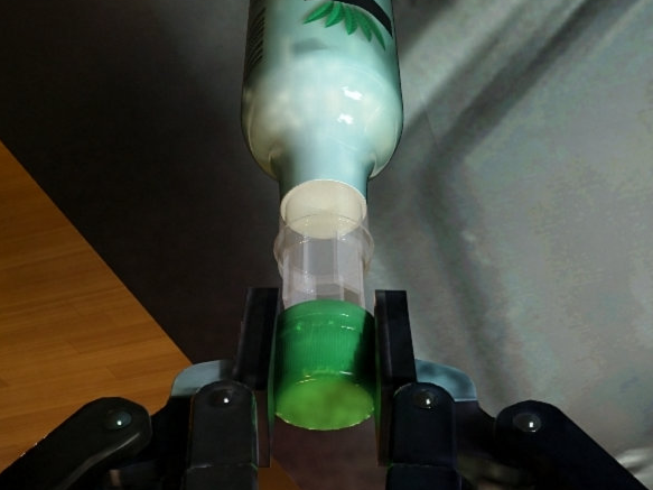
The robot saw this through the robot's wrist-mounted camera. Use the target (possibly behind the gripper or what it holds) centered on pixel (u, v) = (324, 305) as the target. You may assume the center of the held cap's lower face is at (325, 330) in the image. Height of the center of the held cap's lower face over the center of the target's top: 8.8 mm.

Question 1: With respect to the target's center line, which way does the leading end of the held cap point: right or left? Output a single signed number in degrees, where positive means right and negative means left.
1

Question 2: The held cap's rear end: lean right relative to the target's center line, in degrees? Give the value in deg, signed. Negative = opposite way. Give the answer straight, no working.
-1

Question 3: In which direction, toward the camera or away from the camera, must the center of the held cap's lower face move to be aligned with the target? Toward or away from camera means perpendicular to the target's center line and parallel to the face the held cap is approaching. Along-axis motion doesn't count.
away
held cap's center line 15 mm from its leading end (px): (325, 386)
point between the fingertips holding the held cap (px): (326, 321)
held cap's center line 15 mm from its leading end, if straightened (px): (325, 386)
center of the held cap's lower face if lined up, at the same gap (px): (325, 335)
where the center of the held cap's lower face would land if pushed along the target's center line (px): (324, 300)
